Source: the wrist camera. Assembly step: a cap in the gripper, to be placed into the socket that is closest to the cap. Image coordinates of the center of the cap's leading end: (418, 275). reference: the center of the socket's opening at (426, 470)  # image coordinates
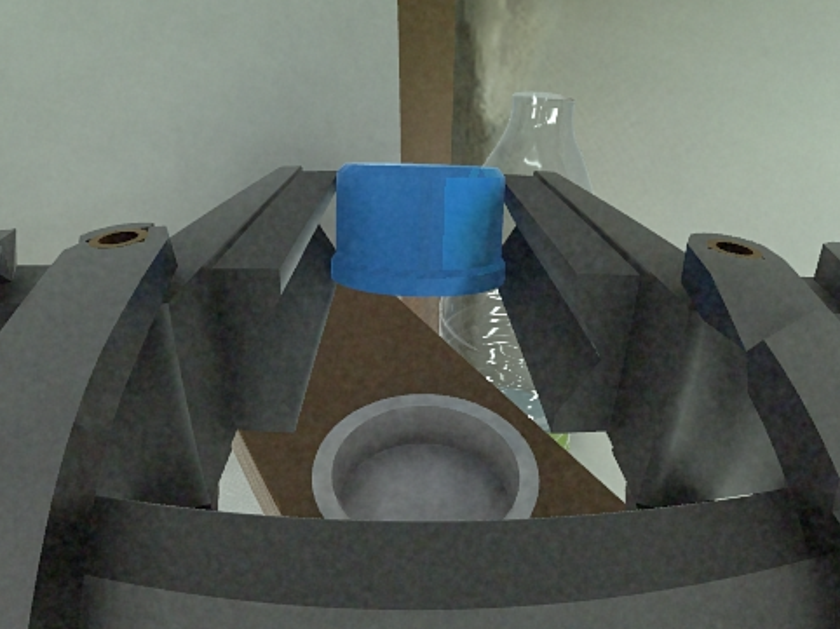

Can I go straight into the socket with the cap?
Not yet. Swing the cap's rear end 18 degrees closer to the camera, pivoting on its leading end. Shift the cap 2.8 mm right and 19.7 mm closer to the camera. Then push it straight in.
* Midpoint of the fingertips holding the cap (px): (417, 223)
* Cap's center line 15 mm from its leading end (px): (420, 196)
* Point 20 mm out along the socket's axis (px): (429, 397)
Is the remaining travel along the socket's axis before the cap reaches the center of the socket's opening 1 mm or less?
No
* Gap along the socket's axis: 32.9 mm
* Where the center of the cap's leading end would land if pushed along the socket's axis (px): (415, 402)
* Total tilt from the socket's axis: 18 degrees
